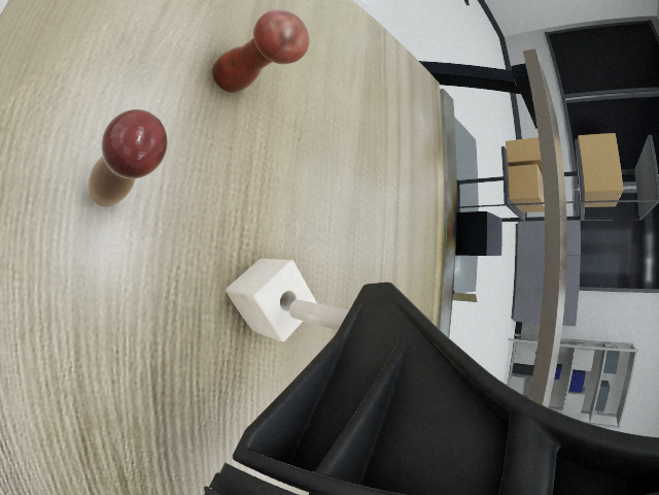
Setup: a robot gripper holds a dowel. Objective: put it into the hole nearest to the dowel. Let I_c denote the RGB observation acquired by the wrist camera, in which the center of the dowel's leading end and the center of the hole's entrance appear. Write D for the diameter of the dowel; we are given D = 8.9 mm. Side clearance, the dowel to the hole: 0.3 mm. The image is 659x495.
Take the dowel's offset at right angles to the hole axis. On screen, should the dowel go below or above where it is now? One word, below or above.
above

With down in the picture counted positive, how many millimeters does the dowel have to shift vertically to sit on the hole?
-2.8 mm

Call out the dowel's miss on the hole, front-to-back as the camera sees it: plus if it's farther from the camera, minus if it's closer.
-3.6 mm
